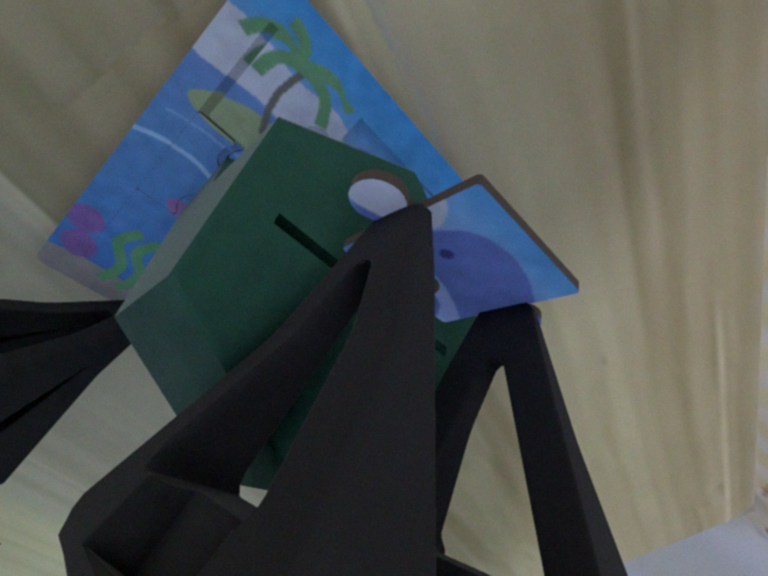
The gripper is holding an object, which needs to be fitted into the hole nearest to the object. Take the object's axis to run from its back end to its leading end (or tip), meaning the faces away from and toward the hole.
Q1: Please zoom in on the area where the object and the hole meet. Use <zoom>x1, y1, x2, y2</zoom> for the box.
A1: <zoom>190, 50, 620, 480</zoom>
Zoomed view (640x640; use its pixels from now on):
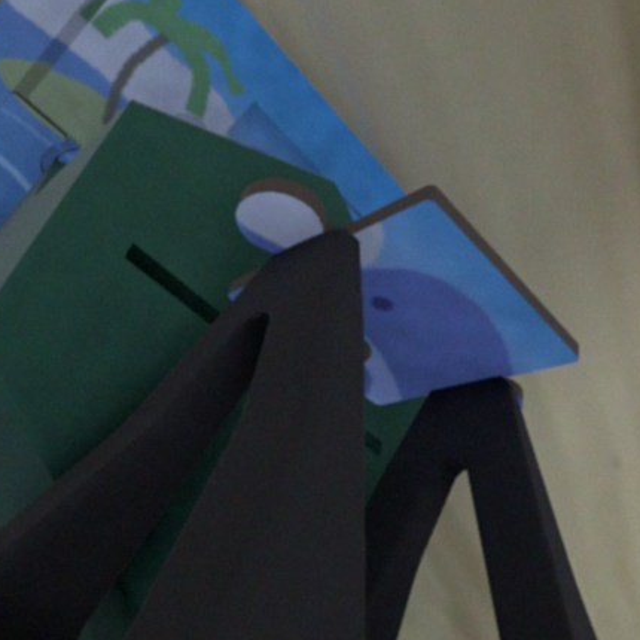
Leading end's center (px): (310, 349)
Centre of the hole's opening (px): (272, 363)
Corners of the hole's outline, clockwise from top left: (132, 242), (382, 442), (379, 457), (124, 257)
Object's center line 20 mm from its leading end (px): (400, 319)
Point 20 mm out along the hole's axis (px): (354, 335)
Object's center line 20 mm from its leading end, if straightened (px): (400, 319)
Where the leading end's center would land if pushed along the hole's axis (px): (283, 358)
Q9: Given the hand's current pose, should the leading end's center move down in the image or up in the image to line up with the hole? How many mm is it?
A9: Down, 0.2 mm
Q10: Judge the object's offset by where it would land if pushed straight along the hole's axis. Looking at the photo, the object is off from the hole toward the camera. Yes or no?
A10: No
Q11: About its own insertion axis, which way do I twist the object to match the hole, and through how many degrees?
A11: Clockwise, through 4 degrees.
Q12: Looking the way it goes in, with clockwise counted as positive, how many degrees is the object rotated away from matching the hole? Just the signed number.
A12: -4
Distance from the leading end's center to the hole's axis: 3.2 mm
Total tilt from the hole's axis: 0°
